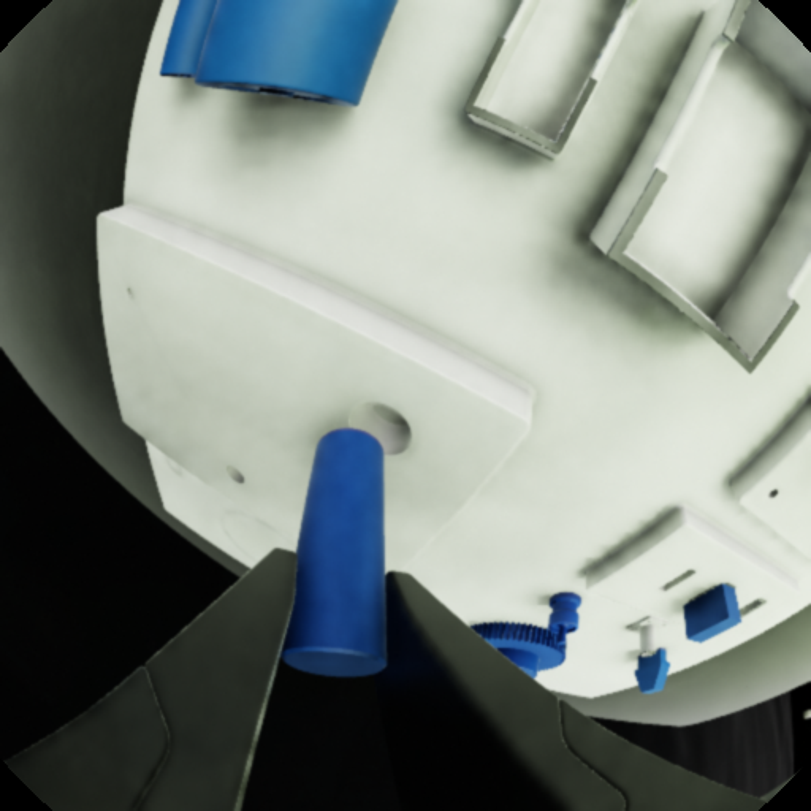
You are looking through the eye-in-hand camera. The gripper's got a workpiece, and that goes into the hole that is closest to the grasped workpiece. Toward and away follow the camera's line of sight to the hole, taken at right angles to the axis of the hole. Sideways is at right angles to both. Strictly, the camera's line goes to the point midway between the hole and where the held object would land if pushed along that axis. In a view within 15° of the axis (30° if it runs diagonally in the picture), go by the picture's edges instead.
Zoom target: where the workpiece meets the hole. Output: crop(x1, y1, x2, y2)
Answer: crop(60, 260, 500, 700)
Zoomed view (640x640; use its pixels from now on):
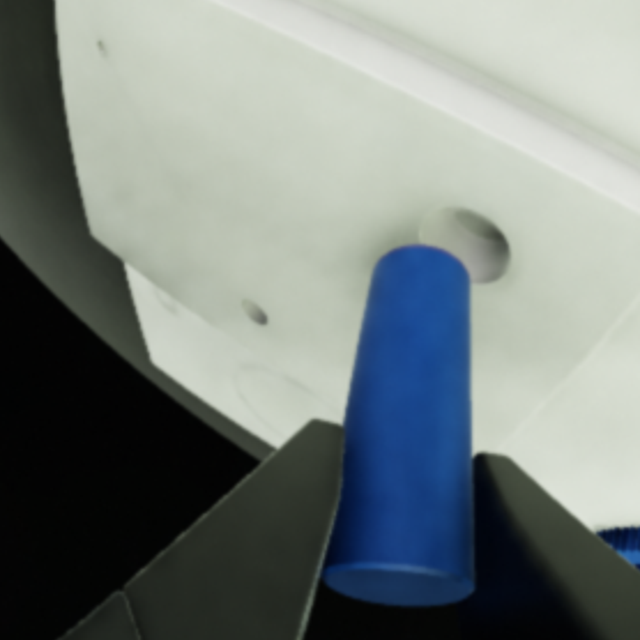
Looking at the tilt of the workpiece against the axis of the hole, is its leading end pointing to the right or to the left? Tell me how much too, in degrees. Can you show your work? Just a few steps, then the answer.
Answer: Leading end at (421, 281)
30 mm back along its center line: (406, 443)
If it were straight, that would be at (329, 430)
The difference has a component of 72.2 px to the right
At about 8.03 px/mm, that's 72.2 / 8.03 = 9.0 mm
Its tail end leans asin(9.0 / 30) = 17° that way, so its leading end points to the left
Final answer: Left, 17°
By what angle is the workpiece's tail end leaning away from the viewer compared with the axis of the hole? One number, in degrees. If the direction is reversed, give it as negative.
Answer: -10
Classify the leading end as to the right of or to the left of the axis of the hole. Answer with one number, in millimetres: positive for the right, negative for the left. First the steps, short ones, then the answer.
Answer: Leading end at (421, 281), hole at (463, 248)
Gap along the axis ≈ 11.3 mm
Pushed straight in, it lands at (447, 240)
Its miss has a component of 18.3 px to the left
Scale that way ≈ 5.69 px/mm
Offset = 18.3 / 5.69 = 3.2 mm
Final answer: -3.2
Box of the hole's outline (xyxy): [420, 208, 509, 284]
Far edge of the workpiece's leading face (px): (405, 313)
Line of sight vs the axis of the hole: 44°
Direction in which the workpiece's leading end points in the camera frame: [-0.05, -0.57, 0.82]
